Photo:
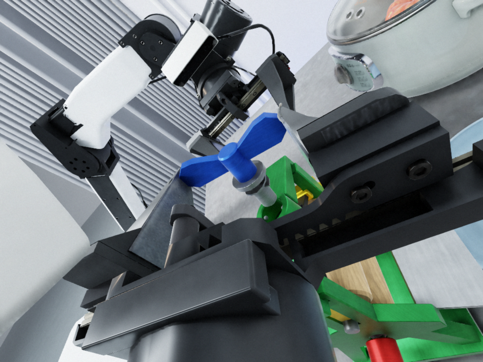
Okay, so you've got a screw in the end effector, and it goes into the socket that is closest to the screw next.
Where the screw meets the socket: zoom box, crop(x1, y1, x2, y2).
crop(210, 160, 310, 260)
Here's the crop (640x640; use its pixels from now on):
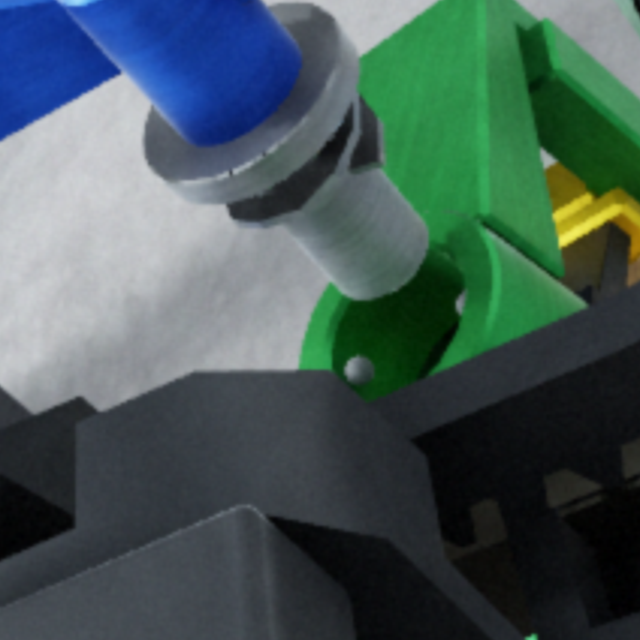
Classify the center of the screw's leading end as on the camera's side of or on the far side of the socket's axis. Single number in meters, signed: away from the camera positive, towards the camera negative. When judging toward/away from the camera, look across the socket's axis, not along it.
-0.0003
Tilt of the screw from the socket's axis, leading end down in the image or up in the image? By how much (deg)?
down, 11 degrees
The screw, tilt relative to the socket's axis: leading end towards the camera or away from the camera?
away
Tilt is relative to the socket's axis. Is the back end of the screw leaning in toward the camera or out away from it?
toward
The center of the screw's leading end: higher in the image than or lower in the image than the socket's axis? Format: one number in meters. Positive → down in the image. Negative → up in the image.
-0.0053
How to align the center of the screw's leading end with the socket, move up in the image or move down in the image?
down
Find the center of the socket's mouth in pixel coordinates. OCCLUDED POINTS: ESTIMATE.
(391, 323)
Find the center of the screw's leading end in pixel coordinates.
(387, 262)
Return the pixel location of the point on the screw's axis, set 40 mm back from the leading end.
(184, 25)
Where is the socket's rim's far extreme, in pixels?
(348, 291)
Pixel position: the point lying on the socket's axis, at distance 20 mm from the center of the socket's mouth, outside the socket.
(267, 238)
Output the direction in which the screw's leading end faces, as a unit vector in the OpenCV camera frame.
[0.56, 0.62, 0.55]
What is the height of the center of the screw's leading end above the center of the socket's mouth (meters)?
0.0055 m
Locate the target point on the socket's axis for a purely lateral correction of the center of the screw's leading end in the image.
(358, 300)
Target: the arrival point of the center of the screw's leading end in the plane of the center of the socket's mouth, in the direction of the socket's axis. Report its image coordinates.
(419, 285)
